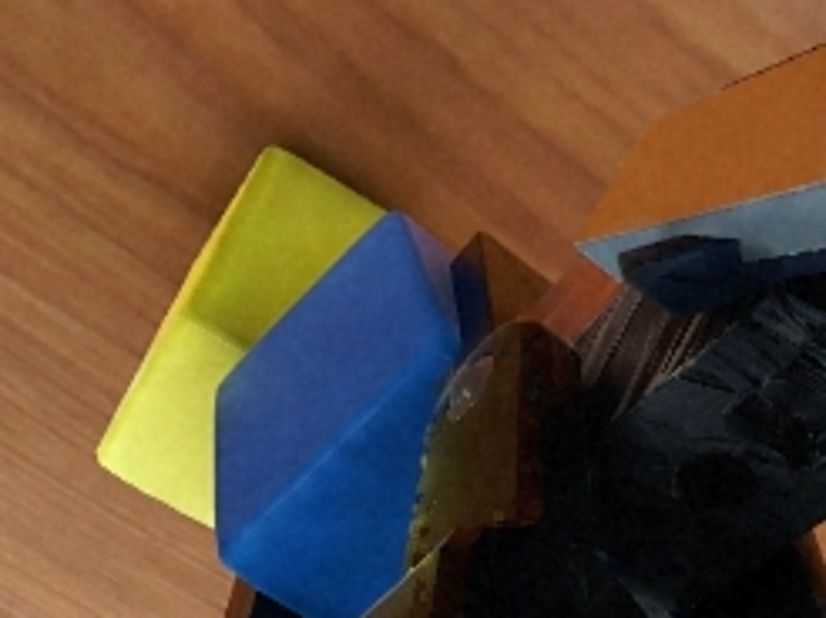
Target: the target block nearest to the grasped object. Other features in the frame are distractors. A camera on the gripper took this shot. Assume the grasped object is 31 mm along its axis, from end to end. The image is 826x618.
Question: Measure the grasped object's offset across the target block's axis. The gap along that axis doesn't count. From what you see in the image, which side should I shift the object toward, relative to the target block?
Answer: The left
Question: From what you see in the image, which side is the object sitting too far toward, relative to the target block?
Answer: The right
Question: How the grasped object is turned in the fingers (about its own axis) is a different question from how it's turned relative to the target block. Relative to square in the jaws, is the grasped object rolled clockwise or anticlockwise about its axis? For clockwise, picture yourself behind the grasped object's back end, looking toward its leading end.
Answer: Clockwise
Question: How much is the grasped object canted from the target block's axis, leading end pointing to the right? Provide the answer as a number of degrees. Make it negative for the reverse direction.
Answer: -11.6
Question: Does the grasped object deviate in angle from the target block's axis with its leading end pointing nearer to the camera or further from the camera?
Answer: Further
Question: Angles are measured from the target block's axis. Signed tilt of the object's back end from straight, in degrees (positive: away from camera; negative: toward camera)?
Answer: -5.2°
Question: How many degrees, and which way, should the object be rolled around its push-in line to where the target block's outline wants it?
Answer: 12.6° counterclockwise.
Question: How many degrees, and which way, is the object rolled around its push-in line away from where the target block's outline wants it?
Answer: 12.6° clockwise.
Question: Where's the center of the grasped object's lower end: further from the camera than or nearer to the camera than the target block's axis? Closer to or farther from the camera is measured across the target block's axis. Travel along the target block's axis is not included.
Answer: Nearer
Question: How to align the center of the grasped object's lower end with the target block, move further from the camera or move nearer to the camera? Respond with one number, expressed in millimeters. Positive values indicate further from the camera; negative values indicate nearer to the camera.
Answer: 20.4
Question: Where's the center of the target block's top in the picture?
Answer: (231, 450)
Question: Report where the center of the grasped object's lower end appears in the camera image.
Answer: (395, 373)
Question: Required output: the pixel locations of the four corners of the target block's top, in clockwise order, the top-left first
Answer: (180, 311), (389, 429), (278, 567), (89, 466)
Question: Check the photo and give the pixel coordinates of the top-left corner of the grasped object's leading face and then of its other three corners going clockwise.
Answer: (392, 198), (574, 356), (398, 519), (207, 386)
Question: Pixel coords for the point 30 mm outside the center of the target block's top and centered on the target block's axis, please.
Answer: (176, 617)
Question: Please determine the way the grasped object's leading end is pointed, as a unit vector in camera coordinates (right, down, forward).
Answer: [-0.17, -0.36, 0.92]
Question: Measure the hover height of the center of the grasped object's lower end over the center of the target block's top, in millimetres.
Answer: 4.4
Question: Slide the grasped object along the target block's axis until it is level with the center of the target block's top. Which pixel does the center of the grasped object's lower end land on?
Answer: (397, 353)
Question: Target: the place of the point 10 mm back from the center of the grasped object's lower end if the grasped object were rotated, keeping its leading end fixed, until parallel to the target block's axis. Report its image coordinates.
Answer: (388, 423)
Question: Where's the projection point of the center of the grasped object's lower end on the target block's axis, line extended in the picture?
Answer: (224, 471)
